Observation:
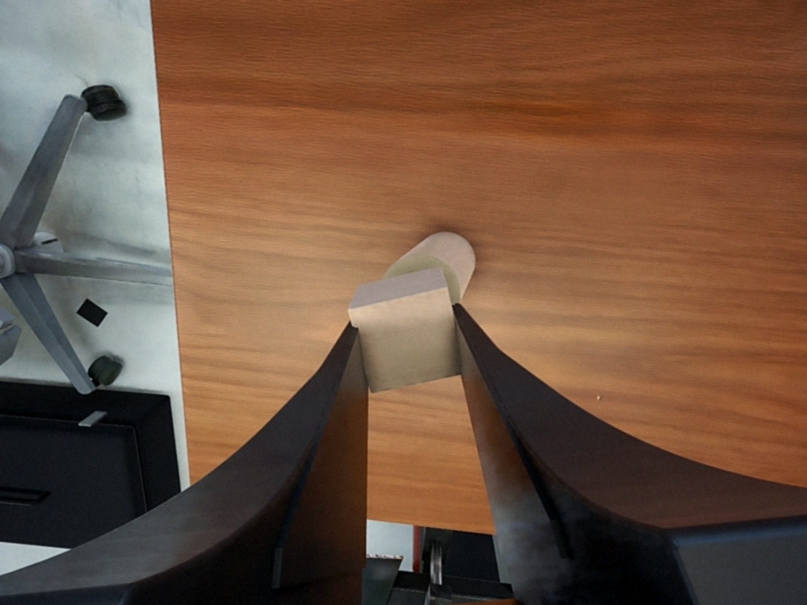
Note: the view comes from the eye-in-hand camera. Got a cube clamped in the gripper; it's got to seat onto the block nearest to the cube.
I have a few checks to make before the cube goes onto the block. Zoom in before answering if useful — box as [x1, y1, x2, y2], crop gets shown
[310, 220, 490, 400]
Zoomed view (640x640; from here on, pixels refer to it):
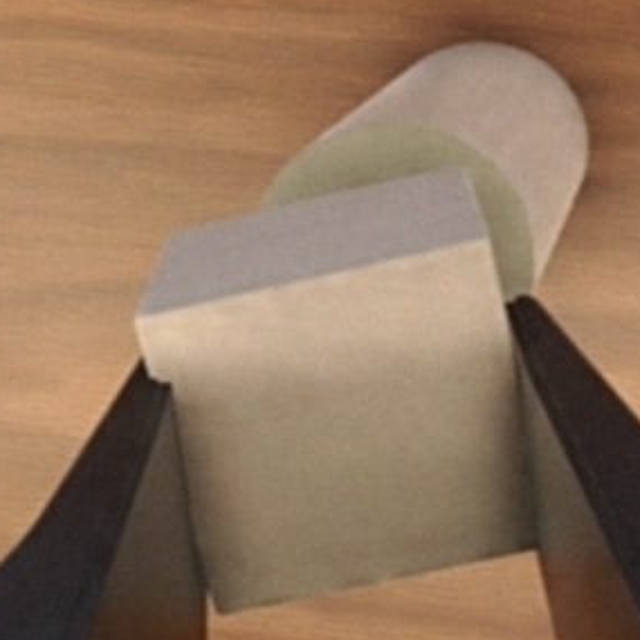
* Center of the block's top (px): (391, 262)
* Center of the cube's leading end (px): (347, 329)
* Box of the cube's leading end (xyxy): [166, 161, 521, 486]
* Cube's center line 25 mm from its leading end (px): (350, 424)
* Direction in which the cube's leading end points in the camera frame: [0.00, -0.30, 0.95]
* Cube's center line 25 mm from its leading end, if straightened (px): (330, 422)
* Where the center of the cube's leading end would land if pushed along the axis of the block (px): (355, 285)
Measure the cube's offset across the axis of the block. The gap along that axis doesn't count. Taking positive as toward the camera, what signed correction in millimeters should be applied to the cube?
+3 mm
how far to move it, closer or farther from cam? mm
closer, 3 mm
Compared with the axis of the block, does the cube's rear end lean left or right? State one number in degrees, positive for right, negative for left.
+4
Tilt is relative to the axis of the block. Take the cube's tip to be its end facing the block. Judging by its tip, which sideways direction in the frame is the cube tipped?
Left
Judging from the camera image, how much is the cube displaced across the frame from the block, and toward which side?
4 mm toward the left
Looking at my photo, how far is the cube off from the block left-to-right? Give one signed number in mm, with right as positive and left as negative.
-4 mm
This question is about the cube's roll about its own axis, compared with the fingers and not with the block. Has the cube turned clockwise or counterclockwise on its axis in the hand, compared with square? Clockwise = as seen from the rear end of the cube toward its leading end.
Counterclockwise
